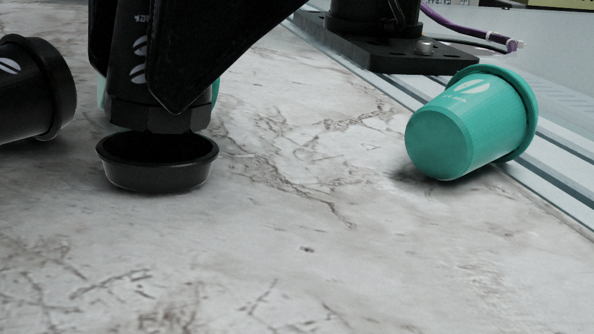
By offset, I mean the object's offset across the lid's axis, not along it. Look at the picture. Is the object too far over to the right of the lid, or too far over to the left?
left

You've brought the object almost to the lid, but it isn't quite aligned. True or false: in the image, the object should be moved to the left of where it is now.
False

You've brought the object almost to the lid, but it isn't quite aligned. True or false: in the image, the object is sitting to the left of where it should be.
True

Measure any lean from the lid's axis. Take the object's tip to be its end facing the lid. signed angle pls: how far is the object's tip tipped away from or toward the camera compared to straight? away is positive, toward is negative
-2°

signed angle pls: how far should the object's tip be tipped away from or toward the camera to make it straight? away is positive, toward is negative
+2°

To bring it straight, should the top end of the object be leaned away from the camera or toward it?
Lean it 2 degrees toward the camera.

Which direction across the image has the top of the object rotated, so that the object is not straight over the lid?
Right

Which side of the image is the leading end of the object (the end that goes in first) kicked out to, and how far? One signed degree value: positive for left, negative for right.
4°

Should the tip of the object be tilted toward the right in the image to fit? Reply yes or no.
yes
